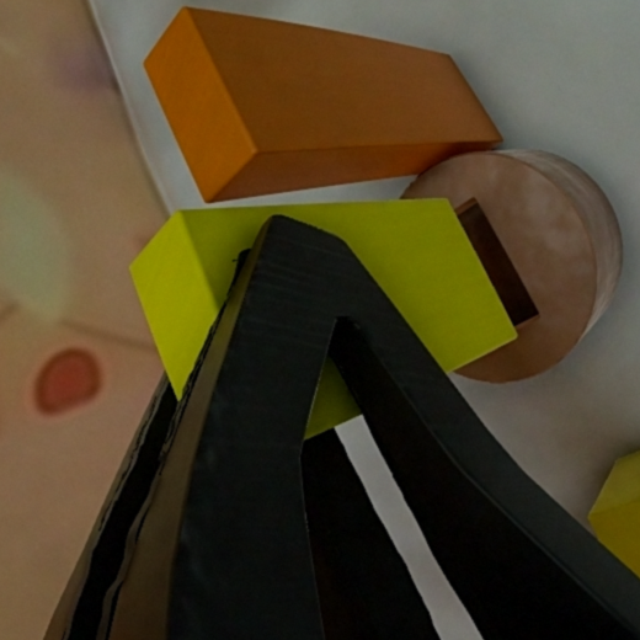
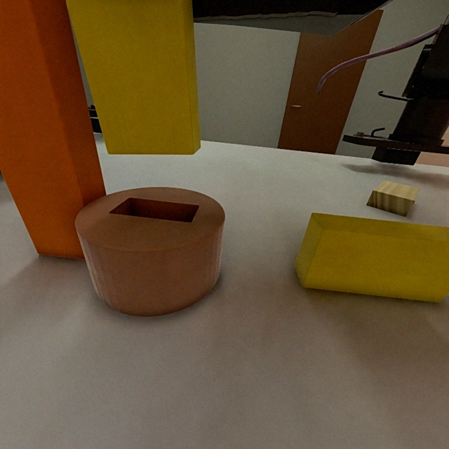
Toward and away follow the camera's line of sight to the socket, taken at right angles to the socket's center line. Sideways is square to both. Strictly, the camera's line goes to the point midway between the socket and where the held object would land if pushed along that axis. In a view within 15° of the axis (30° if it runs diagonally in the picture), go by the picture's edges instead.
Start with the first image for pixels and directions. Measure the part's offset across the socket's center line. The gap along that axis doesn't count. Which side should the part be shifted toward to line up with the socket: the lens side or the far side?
the far side
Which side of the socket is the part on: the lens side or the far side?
the lens side
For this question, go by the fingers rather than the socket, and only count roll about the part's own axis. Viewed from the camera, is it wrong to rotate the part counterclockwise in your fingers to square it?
No
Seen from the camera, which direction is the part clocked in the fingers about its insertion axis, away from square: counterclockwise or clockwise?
clockwise
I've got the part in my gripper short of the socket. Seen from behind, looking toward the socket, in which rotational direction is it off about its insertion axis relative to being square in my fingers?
Clockwise
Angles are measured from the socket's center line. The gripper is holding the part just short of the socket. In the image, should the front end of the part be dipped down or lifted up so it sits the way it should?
up
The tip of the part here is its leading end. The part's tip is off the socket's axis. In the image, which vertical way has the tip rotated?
Down
